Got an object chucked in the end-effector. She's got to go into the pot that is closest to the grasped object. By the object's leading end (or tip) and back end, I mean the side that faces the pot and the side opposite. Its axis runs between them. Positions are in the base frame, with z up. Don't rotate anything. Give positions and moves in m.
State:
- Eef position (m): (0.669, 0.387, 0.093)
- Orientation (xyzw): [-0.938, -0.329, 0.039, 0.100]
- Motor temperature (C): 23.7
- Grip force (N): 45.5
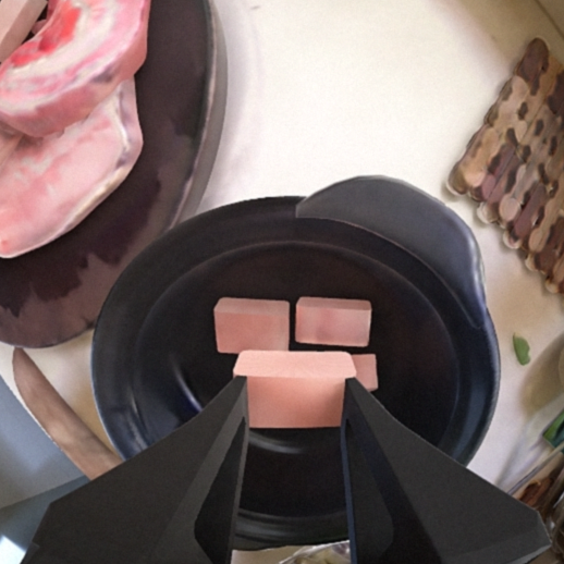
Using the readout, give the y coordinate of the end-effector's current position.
0.387 m

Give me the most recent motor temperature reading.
23.7 C

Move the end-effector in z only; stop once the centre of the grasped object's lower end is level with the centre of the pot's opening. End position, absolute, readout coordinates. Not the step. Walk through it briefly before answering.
Now at (0.669, 0.387, 0.093)
Move by (0.000, 0.000, -0.001)
x: 0.669 + 0.000 = 0.669
y: 0.387 + 0.000 = 0.387
z: 0.093 - 0.001 = 0.092
Answer: (0.669, 0.387, 0.092)

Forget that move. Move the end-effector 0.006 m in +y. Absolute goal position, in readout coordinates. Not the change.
(0.669, 0.393, 0.093)
